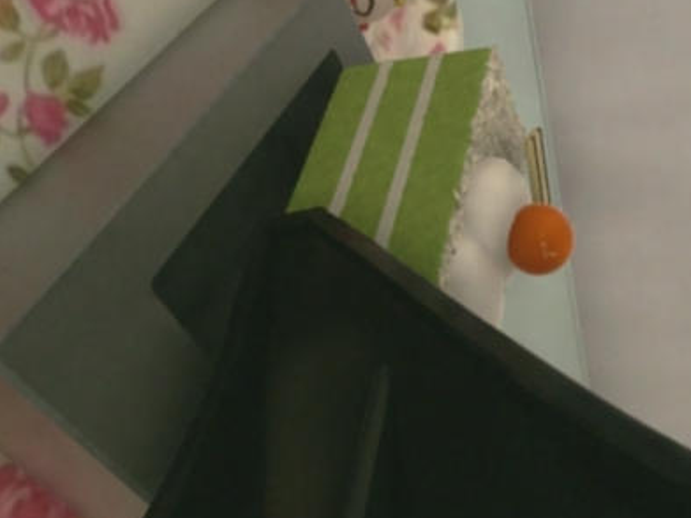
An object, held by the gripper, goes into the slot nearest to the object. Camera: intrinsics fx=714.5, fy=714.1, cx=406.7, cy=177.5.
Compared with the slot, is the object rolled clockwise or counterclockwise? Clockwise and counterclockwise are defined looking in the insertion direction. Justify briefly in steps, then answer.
Across its leading end, its midline runs from (271, 392) to (369, 113)
Matched to the slot, that would run from (255, 374) to (378, 132)
So it's rolled about 10° counterclockwise
Answer: Counterclockwise

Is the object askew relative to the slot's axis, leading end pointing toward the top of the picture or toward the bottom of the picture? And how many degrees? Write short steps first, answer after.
Leading end at (327, 234)
30 mm back along its center line: (477, 232)
If it were straight, that would be at (470, 233)
The difference has a component of 0.1 px toward the top of the picture
At about 5.89 px/mm, that's 0.1 / 5.89 = 0.0 mm
Its back end leans asin(0.0 / 30) = 0° that way
Answer: 0°

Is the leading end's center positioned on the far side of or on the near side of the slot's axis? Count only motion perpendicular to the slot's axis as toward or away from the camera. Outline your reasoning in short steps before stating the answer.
Leading end at (327, 234), slot at (295, 209)
Gap along the axis ≈ 6.0 mm
Pushed straight in, it lands at (302, 234)
Its miss has a component of 7.0 px to the far side
Scale that way ≈ 3.32 px/mm
Offset = 7.0 / 3.32 = 2.1 mm
Answer: Far side

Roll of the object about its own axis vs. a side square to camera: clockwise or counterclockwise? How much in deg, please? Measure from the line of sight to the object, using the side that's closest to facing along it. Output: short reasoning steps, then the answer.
Across its leading end, its midline runs from (271, 392) to (369, 113)
Square to the camera, that would run from (327, 403) to (326, 71)
So it's rolled about 35° clockwise
Answer: Clockwise, 35°

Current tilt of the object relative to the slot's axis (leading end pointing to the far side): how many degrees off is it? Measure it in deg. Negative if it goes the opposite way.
-6

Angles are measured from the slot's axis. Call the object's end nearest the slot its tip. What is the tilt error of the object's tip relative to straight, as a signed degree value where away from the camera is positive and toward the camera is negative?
-6°
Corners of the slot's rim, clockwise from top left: (333, 46), (389, 160), (249, 405), (146, 286)
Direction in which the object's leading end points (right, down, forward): [-0.91, 0.04, 0.41]
